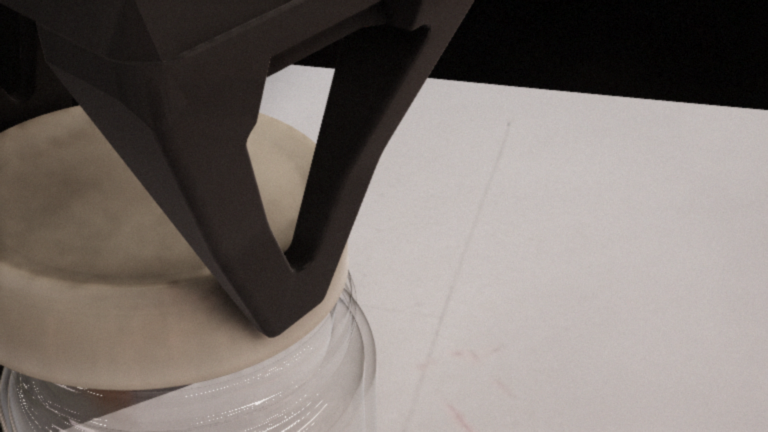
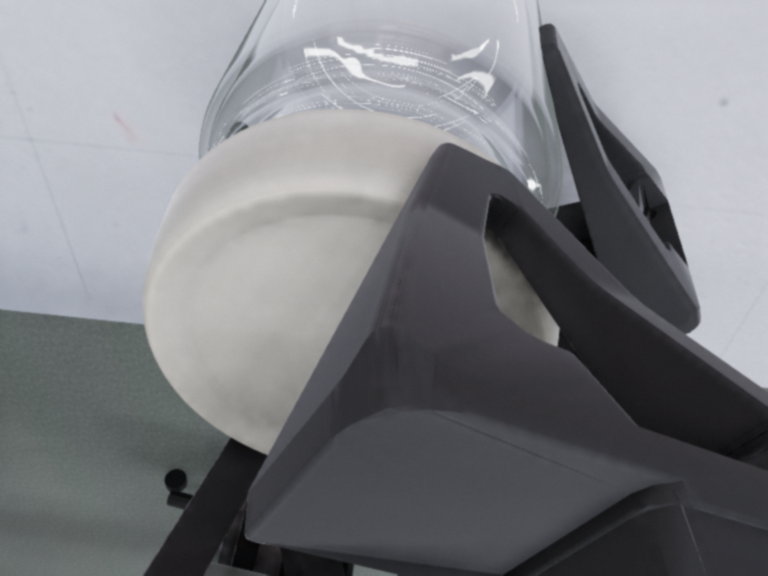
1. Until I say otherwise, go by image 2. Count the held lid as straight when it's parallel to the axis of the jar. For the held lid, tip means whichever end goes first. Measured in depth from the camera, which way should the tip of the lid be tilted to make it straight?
Toward the camera
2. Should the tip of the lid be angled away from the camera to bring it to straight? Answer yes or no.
no
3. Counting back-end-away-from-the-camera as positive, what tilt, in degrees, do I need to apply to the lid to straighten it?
5 degrees
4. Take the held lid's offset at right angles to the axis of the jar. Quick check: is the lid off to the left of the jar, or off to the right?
It's off to the left.
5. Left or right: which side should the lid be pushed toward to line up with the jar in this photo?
right
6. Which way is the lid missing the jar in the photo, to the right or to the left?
It's missing it to the left.
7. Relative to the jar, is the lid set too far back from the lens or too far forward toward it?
Too far back from the lens, 6.7 mm.
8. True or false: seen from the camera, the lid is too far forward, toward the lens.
False
